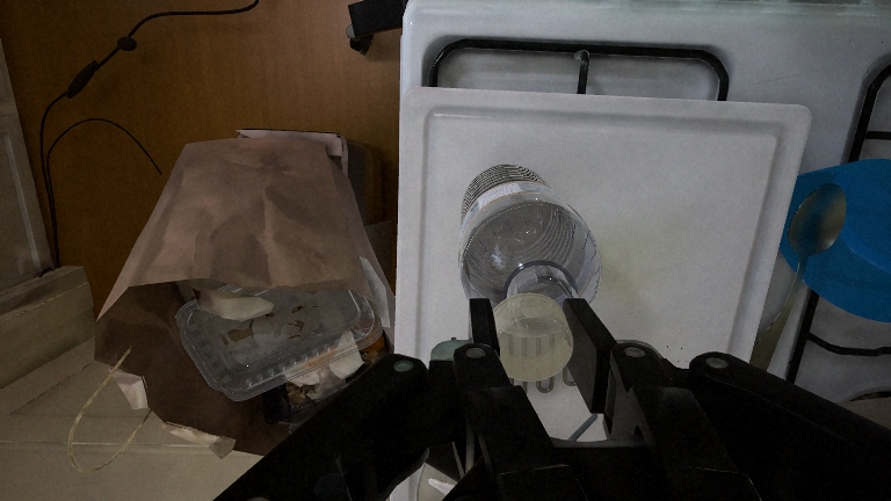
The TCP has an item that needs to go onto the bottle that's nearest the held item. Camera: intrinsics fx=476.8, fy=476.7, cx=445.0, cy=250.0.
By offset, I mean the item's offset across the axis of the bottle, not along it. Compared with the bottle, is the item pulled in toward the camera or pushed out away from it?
Pushed out

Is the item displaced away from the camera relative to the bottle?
Yes

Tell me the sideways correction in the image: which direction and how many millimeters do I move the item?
Right, 8 mm

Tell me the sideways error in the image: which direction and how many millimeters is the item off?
Left, 8 mm

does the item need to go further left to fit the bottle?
no

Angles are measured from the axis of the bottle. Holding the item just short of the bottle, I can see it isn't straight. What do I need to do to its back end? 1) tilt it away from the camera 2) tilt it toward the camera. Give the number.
2

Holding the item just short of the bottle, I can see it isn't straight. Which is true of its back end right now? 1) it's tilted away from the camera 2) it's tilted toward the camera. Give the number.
1
